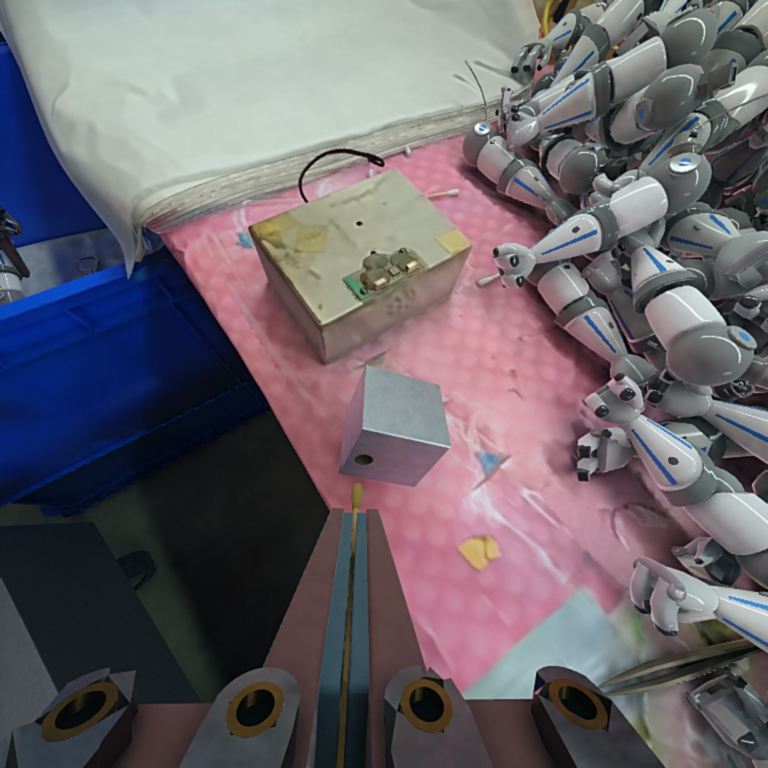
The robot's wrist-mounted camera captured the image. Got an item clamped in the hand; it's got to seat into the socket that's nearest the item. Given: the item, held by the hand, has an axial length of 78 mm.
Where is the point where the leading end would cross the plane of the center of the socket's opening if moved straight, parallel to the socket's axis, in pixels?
[359, 452]
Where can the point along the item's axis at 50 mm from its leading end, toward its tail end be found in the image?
[348, 617]
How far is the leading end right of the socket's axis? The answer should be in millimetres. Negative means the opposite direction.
-2.2
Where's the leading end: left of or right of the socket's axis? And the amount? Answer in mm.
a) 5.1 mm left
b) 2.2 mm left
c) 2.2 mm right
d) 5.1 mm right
b
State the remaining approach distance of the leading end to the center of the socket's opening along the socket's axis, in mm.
15.7 mm
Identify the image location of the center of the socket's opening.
[363, 459]
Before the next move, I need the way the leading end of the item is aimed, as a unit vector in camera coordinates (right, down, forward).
[-0.02, -0.48, 0.88]
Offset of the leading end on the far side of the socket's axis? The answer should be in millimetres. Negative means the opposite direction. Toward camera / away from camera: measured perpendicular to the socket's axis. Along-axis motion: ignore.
-5.7
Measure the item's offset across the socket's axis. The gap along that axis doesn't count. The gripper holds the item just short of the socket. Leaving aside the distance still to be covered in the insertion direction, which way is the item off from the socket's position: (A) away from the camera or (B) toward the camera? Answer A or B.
B
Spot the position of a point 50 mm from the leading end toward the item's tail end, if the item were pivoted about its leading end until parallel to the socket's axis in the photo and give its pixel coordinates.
[348, 632]
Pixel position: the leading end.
[357, 484]
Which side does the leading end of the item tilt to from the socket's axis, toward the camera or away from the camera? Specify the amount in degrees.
away, 16°
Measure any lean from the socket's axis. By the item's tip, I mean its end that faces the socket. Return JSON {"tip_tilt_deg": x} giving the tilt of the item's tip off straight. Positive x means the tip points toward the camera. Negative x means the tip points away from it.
{"tip_tilt_deg": -16}
